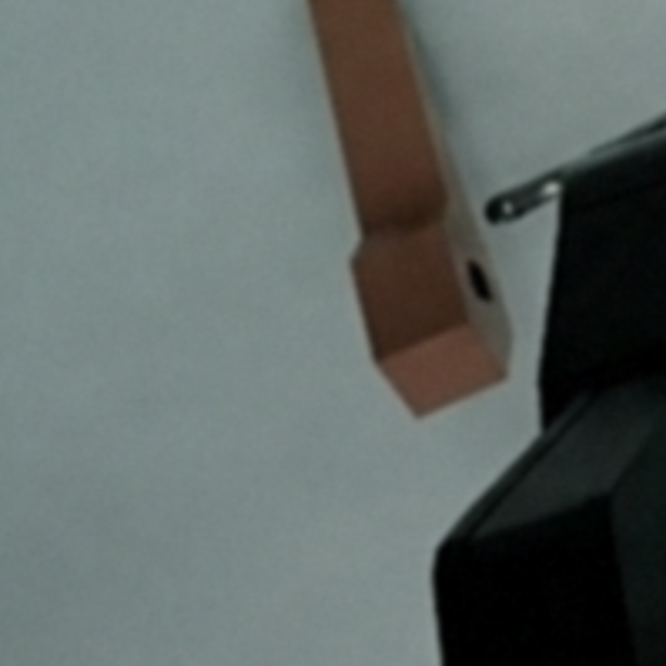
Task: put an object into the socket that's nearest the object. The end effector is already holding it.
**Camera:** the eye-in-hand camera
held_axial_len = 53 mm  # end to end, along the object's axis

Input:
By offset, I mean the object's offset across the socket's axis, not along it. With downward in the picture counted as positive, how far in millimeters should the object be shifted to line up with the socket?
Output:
+9.0 mm
